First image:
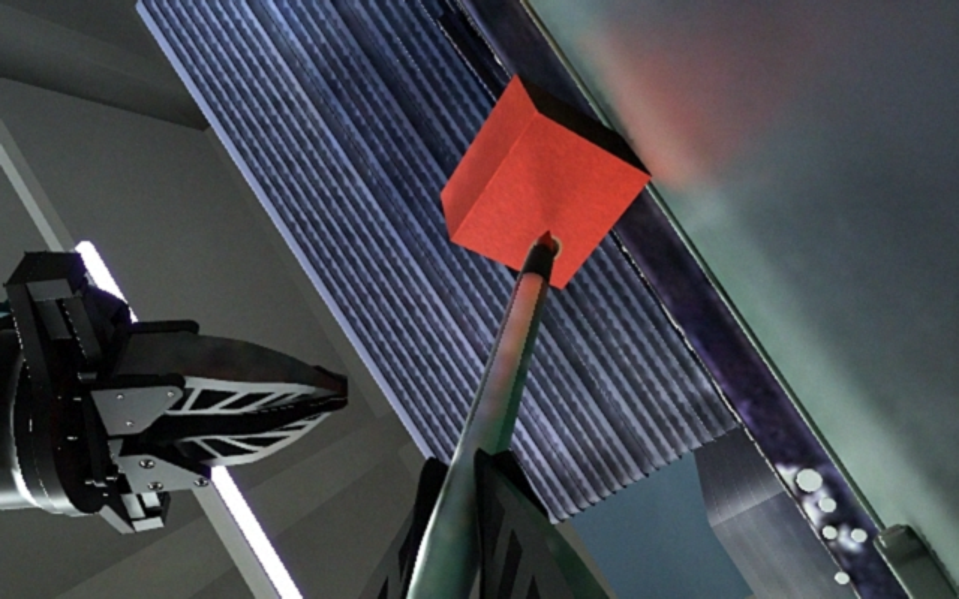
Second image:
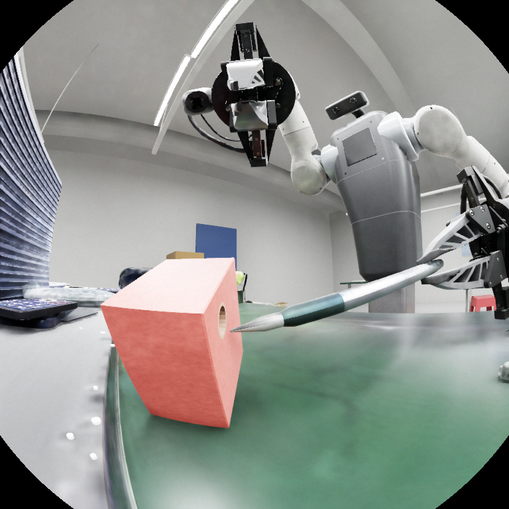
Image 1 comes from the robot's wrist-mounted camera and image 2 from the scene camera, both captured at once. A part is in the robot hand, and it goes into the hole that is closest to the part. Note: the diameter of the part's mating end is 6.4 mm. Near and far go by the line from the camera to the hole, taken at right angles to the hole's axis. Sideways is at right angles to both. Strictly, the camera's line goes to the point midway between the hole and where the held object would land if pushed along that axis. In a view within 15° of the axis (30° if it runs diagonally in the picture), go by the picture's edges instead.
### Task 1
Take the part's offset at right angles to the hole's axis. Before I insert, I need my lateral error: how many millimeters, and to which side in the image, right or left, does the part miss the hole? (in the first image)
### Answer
4 mm, right
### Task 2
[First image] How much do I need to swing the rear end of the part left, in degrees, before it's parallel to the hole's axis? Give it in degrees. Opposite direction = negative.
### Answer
-13
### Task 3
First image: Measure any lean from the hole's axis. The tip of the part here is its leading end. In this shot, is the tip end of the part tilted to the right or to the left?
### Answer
It's tilted to the right.
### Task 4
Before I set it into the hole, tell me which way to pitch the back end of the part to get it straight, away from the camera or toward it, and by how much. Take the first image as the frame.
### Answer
Away from the camera by 19°
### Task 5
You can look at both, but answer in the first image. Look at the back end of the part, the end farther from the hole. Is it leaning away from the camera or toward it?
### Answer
Toward it
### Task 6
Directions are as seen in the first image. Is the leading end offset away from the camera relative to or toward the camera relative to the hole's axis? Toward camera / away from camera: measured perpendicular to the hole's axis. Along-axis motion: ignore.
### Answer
toward
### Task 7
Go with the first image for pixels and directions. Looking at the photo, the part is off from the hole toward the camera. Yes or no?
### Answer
Yes
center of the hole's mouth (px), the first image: (545, 249)
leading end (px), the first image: (548, 231)
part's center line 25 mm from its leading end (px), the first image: (541, 254)
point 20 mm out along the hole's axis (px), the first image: (557, 278)
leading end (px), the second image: (229, 331)
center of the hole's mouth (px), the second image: (222, 320)
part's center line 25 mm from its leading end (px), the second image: (285, 318)
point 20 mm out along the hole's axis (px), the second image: (277, 320)
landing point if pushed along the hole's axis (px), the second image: (227, 331)
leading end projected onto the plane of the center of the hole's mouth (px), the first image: (547, 229)
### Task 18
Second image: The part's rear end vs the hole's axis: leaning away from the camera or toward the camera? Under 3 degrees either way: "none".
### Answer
away
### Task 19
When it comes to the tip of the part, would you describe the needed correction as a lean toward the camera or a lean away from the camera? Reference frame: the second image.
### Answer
Away
